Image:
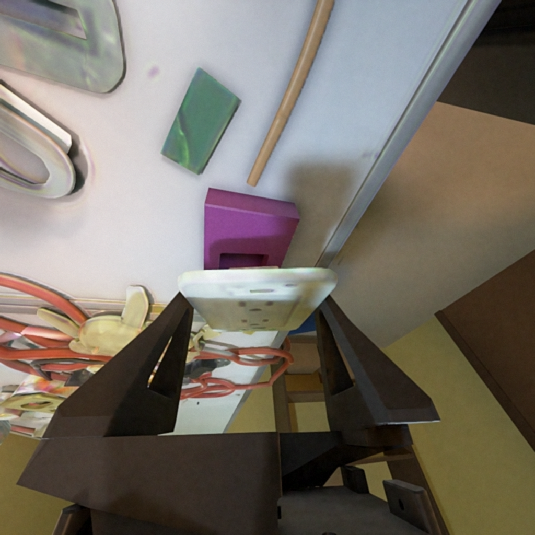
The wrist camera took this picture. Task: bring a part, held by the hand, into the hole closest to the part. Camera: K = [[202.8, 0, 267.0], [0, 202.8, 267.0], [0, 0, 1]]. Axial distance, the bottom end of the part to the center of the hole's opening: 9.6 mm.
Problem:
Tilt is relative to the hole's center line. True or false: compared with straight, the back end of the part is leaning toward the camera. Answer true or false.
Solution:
false
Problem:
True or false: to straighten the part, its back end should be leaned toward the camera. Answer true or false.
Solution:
true
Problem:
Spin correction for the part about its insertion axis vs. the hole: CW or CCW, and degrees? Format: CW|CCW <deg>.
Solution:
CW 11
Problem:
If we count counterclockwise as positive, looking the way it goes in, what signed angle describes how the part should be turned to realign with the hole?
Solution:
-11°
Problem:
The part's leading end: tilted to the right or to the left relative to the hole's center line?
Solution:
Right
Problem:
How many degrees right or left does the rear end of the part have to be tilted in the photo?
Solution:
3° right.
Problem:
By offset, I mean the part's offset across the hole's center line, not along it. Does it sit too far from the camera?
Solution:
No.
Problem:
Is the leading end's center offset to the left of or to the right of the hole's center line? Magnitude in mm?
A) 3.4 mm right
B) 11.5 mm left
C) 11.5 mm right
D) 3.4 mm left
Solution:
C
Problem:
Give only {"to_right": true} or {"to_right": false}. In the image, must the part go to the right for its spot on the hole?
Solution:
{"to_right": false}
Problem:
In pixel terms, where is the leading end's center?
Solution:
[253, 285]
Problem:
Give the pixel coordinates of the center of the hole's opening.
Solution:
[239, 281]
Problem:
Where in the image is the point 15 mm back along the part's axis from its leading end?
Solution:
[253, 303]
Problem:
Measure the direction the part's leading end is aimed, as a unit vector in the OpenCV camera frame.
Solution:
[0.00, -0.87, 0.49]
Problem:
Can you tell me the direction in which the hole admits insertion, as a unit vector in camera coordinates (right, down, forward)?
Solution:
[-0.08, -0.72, 0.69]
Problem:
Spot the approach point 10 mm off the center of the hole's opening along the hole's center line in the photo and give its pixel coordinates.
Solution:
[238, 290]
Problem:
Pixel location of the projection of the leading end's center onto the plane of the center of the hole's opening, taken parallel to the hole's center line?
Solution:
[253, 275]
